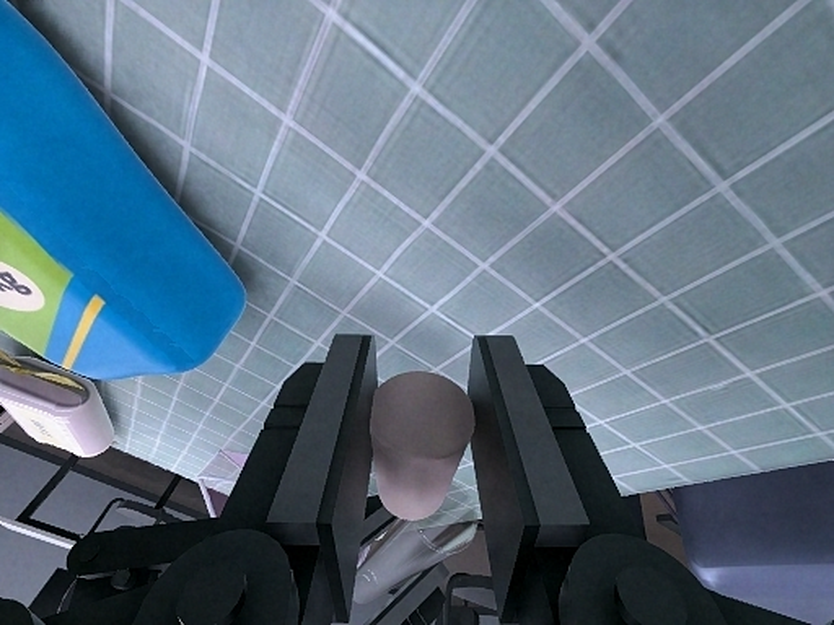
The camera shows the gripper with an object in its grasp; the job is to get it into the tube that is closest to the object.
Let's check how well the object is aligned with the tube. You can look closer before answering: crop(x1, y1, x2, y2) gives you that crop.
crop(260, 345, 540, 625)
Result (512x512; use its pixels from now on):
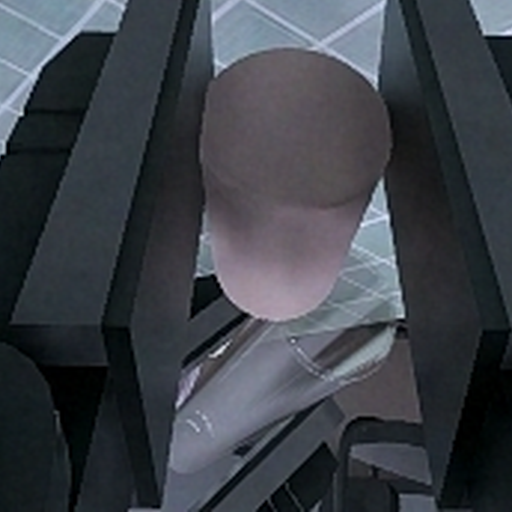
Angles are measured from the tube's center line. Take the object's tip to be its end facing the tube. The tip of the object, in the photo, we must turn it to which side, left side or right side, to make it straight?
left
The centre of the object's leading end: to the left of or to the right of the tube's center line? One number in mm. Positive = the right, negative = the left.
-15
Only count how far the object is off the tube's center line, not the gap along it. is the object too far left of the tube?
yes
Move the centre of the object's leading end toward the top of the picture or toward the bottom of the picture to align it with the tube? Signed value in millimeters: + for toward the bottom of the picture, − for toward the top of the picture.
-1
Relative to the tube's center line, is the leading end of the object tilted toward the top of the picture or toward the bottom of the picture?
down
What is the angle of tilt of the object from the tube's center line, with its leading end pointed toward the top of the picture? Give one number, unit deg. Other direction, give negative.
-11
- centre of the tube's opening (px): (338, 307)
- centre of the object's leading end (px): (276, 257)
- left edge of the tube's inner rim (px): (284, 304)
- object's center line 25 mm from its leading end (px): (292, 133)
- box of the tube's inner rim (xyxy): [285, 250, 390, 370]
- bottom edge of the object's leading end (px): (276, 323)
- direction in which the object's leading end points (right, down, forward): [-0.08, 0.78, 0.62]
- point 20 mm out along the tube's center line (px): (380, 270)
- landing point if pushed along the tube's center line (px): (240, 307)
